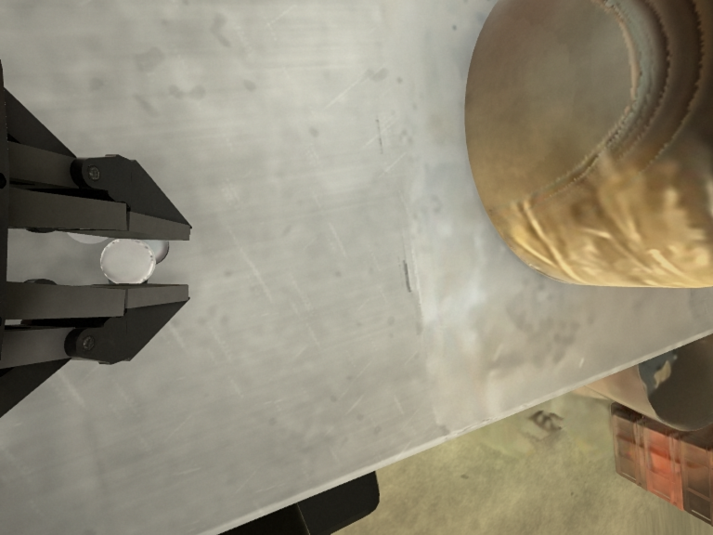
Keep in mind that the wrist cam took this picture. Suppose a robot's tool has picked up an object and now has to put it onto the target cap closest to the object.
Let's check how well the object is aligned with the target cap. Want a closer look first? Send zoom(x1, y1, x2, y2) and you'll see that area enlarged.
zoom(70, 180, 200, 310)
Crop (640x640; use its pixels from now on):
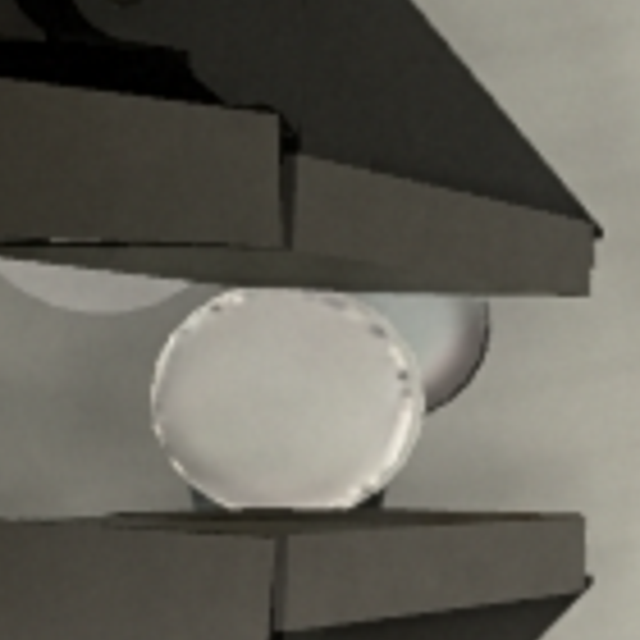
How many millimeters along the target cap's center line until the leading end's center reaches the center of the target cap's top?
Can't tell exactly from nearly end-on: roughly 20 to 41 mm. A look from the side would settle it.
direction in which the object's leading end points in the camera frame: [-0.31, -0.04, 0.95]
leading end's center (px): [294, 400]
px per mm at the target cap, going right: 12.1
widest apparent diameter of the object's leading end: 267 px
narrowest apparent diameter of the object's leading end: 235 px
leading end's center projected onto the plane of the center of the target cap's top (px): [331, 388]
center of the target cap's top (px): [375, 321]
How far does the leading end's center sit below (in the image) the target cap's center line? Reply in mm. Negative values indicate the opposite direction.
6.1
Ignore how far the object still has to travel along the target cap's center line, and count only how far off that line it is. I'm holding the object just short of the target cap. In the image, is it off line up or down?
down
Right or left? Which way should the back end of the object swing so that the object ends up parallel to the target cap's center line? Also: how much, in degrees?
Can't tell exactly from this view: probably between 16.0 degrees left and 15.0 degrees right. A closer look or another angle would help.
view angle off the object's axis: 12.2 degrees
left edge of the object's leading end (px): [158, 402]
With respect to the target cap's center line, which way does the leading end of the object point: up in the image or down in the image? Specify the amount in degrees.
Hard to tell from this view: somewhere between 27.0 degrees up and 9.0 degrees down. A closer look or another angle would help.
